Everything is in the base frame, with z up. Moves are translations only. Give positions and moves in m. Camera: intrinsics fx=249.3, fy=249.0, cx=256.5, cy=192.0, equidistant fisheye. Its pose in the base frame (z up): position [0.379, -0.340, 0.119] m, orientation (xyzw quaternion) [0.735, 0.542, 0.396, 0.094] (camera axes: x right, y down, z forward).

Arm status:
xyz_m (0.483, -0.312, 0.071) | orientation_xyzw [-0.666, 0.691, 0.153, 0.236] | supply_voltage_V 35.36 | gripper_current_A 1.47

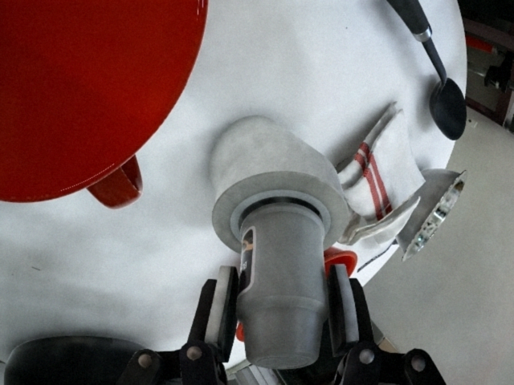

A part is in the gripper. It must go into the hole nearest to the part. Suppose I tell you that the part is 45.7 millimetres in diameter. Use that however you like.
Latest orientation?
[-0.666, 0.691, 0.153, 0.236]
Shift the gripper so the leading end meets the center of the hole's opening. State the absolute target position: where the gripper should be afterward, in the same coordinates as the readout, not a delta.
(0.480, -0.311, 0.069)
